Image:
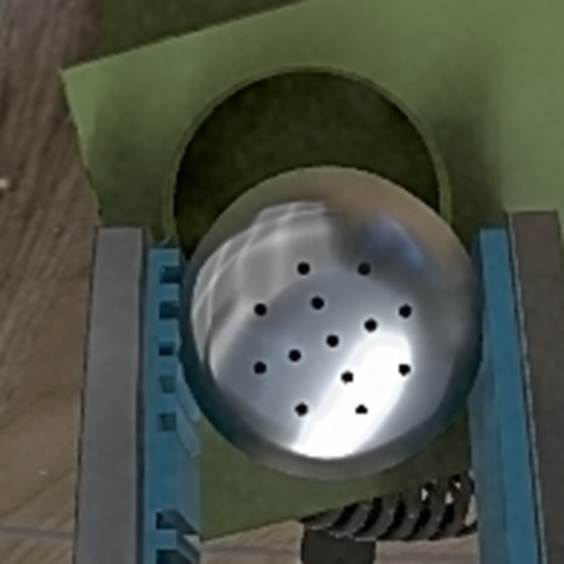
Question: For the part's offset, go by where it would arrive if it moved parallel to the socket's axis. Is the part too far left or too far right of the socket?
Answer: right

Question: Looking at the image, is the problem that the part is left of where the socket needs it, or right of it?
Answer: It's right of it.

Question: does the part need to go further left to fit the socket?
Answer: yes

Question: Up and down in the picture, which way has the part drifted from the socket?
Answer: Down
